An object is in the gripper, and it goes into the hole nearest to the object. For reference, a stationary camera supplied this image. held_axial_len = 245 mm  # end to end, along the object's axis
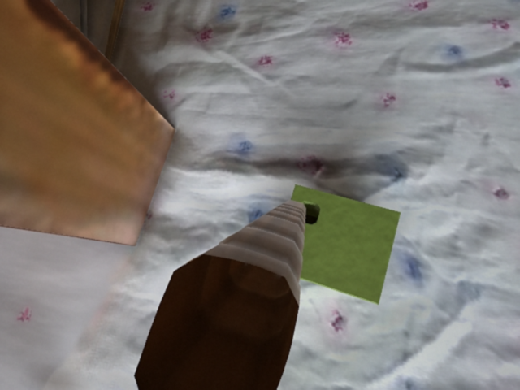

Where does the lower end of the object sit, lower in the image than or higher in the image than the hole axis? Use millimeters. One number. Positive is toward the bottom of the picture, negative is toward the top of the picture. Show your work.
Bottom at (293, 211), hole at (308, 212)
Gap along the axis ≈ 15.3 mm
Pushed straight in, it lands at (296, 219)
Its miss has a component of 6.8 px toward the bottom of the picture
Scale that way ≈ 2.77 px/mm
Offset = 6.8 / 2.77 = 2.5 mm
So: 2.5
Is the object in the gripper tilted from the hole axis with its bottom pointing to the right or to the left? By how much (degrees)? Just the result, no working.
Left, 1°
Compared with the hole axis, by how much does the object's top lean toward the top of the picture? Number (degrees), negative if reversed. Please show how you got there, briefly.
Bottom at (293, 211)
50 mm back along its center line: (279, 236)
If it were straight, that would be at (274, 156)
The difference has a component of 77.2 px toward the bottom of the picture
At about 6.15 px/mm, that's 77.2 / 6.15 = 12.6 mm
Its top leans asin(12.6 / 50) = 15° that way, so its bottom points toward the top of the picture
So: -15
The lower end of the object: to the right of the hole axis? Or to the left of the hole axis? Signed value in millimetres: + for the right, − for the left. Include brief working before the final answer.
Bottom at (293, 211), hole at (308, 212)
Gap along the axis ≈ 15.3 mm
Pushed straight in, it lands at (296, 219)
Its miss has a component of 12.2 px to the left
Scale that way ≈ 2.82 px/mm
Offset = 12.2 / 2.82 = 4.3 mm
So: -4.3
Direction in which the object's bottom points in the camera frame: [0.15, -0.02, 0.99]
